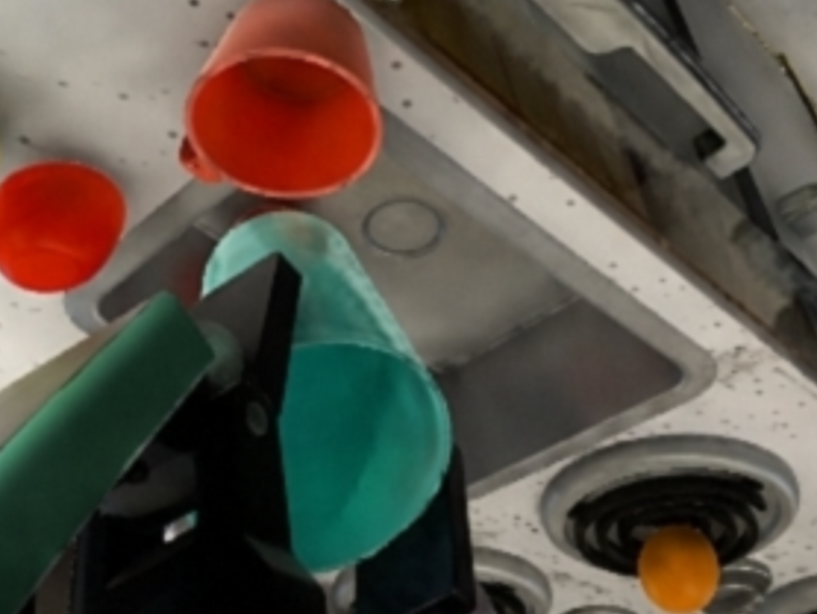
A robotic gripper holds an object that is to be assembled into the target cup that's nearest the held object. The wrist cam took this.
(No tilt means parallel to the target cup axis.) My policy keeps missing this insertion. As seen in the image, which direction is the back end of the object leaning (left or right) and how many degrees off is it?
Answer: Right, 10 degrees
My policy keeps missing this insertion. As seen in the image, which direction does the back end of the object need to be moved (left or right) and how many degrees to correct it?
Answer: Left, 10 degrees
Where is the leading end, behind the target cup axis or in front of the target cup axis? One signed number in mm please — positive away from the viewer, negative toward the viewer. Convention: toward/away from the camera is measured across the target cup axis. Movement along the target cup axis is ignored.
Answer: -1.1
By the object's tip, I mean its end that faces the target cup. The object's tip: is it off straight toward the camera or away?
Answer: Away, by 24°.
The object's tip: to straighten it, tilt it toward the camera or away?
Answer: Toward, by 24°.
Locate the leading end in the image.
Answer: [280, 278]
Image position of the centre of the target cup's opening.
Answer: [283, 130]
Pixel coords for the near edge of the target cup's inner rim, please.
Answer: [294, 58]
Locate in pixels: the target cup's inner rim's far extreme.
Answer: [274, 193]
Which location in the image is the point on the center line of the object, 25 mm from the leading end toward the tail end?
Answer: [292, 334]
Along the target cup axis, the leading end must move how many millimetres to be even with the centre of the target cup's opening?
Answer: 54.5 mm
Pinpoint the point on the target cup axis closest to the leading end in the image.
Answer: [258, 278]
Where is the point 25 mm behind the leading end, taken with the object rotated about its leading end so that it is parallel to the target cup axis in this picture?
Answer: [266, 369]
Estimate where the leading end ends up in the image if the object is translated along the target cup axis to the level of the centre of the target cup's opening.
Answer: [302, 129]
